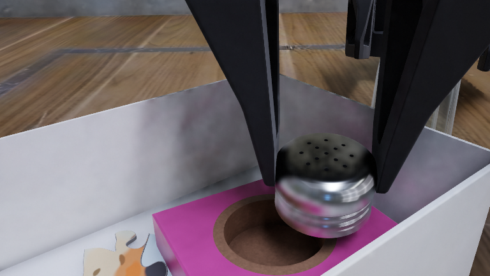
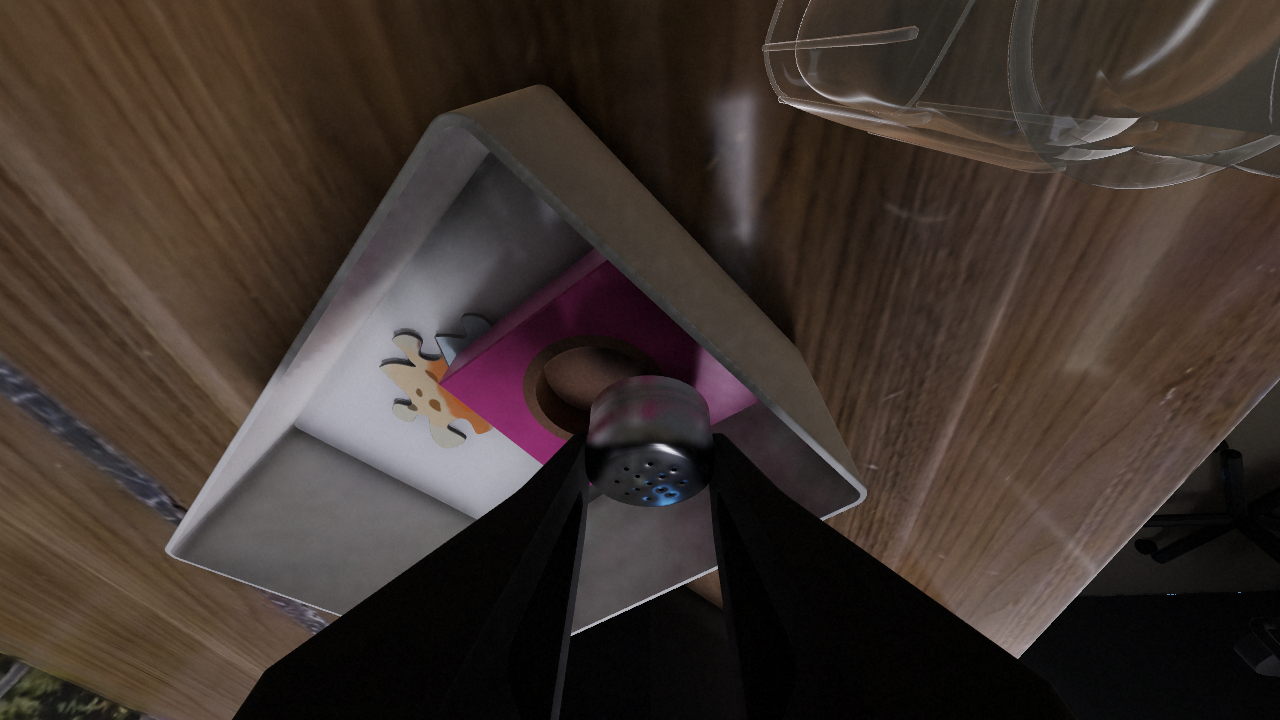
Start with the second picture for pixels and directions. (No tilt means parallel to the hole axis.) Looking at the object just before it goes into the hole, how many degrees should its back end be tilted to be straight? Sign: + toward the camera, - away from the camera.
+8°
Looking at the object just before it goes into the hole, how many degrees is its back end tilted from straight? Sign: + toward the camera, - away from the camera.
-8°
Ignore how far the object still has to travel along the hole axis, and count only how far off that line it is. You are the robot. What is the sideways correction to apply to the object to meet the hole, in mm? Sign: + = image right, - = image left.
-16.2 mm
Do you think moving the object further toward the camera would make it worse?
Yes
